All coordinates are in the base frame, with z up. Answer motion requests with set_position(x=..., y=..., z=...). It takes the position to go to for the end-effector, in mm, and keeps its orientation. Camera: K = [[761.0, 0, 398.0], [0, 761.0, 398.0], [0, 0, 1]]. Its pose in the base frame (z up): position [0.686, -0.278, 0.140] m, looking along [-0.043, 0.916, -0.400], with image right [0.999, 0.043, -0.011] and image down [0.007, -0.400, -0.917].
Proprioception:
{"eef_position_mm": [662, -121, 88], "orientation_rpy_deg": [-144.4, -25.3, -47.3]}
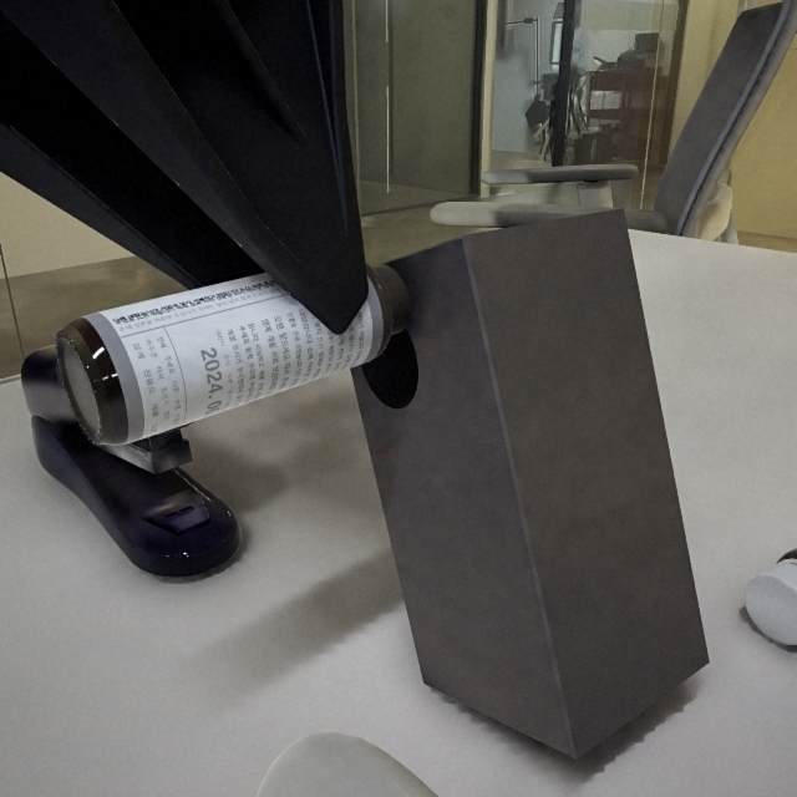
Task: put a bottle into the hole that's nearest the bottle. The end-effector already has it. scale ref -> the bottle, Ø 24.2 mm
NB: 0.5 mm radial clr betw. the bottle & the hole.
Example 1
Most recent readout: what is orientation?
[-144.4, -25.3, -47.3]

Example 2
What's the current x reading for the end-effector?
662
